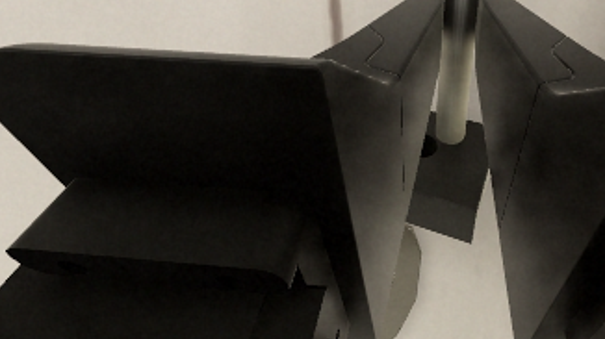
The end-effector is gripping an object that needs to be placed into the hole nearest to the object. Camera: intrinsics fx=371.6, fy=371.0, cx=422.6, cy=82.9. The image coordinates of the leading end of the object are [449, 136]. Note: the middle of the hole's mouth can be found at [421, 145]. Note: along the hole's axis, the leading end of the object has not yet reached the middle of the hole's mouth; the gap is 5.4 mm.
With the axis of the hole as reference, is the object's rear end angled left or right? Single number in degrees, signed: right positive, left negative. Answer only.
1
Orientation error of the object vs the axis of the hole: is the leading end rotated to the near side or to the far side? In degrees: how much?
near side, 6°
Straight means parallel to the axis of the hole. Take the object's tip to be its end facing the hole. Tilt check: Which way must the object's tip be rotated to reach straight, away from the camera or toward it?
The tip must be rotated 6° away from the camera.
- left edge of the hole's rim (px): [405, 144]
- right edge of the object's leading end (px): [464, 136]
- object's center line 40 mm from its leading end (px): [459, 18]
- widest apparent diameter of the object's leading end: 29 px
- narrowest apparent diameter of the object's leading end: 19 px
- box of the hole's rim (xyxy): [405, 134, 437, 157]
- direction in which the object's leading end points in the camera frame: [-0.02, 0.85, 0.53]
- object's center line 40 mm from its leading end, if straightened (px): [457, 26]
